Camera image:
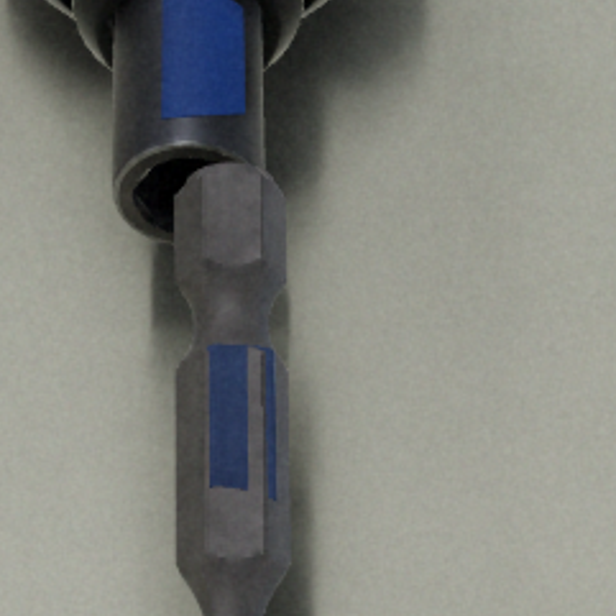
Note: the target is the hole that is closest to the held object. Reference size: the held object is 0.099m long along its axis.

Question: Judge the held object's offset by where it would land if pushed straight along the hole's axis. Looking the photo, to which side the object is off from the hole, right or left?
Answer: Right
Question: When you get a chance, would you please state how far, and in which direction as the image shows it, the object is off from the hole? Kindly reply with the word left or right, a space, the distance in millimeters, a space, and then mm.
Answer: right 3 mm
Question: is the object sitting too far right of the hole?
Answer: yes
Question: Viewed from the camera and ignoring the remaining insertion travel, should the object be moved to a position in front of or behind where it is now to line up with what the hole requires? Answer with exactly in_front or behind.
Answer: behind
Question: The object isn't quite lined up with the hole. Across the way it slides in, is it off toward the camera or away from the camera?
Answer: toward
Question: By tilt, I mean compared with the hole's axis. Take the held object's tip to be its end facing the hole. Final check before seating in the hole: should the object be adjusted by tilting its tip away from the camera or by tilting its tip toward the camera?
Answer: It should be adjusted by tilting its tip 12.4° away from the camera.
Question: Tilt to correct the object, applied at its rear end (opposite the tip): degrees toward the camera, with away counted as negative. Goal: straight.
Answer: 12.4°
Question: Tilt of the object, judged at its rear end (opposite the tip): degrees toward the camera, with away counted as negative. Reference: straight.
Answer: -12.4°
